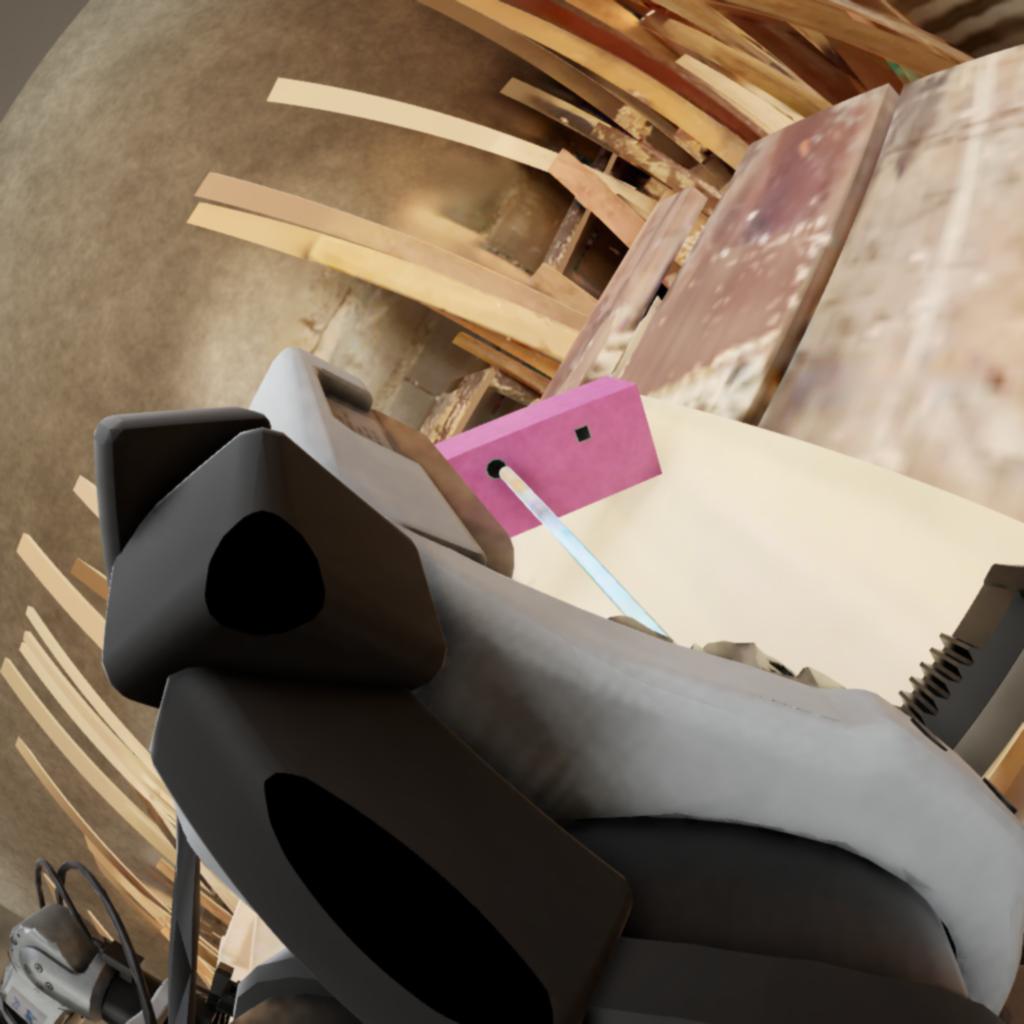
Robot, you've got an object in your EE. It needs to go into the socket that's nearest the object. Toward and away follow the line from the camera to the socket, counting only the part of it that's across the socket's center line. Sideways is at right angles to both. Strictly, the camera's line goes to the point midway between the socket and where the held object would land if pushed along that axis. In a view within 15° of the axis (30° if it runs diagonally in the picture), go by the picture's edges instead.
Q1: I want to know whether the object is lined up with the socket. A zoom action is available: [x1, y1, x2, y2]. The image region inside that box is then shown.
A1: [460, 430, 560, 530]
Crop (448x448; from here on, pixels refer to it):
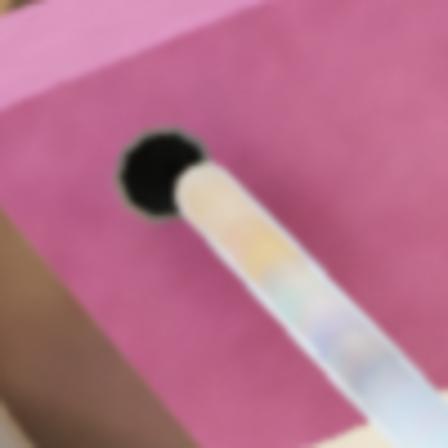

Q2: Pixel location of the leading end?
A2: [198, 185]

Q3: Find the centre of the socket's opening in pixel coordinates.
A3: [164, 174]

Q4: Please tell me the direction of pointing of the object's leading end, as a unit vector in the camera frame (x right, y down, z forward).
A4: [-0.34, -0.42, 0.84]

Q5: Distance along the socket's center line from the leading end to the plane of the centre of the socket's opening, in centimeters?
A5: 0.15 cm

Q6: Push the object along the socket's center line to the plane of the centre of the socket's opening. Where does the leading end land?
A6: [196, 182]

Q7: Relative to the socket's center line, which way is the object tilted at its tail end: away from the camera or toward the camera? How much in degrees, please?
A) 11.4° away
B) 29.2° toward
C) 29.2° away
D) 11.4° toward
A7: A

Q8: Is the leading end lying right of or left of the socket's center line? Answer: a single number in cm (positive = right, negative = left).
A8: 0.26

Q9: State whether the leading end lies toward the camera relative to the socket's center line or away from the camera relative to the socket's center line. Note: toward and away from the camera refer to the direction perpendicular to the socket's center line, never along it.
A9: Away

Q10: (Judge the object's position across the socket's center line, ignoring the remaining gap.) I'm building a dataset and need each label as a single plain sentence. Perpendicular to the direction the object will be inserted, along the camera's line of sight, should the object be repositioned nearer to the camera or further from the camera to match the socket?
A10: It should be repositioned nearer to the camera.
